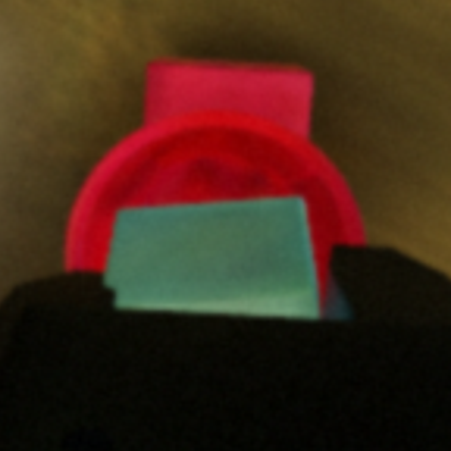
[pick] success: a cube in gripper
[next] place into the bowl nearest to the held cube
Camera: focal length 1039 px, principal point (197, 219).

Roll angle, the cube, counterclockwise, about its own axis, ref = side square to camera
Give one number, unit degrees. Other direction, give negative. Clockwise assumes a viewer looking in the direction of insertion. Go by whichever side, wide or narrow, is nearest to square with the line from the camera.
5
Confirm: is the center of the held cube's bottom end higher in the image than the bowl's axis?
Yes
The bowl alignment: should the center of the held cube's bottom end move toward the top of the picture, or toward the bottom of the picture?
Down
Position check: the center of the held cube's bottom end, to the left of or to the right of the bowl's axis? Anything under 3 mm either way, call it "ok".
ok
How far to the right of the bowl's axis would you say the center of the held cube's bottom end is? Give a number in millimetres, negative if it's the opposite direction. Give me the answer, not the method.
0.1
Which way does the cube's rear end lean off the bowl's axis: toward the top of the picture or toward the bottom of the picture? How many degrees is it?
17° down
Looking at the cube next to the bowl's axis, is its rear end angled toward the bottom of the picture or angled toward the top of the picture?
Down
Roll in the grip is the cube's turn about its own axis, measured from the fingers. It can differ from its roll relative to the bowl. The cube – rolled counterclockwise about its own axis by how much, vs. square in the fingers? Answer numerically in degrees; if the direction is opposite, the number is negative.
8
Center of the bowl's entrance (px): (215, 261)
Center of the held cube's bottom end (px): (216, 282)
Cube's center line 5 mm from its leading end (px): (216, 303)
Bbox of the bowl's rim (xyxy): [79, 126, 350, 389]
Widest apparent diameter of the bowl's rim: 271 px
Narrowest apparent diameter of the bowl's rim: 262 px
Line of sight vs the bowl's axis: 13°
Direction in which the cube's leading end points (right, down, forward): [0.02, -0.46, 0.89]
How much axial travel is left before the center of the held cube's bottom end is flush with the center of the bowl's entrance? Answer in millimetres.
Hard to tell from nearly end-on: probably 19 to 36 mm. A side view would help.
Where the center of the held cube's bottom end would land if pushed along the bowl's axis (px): (215, 234)
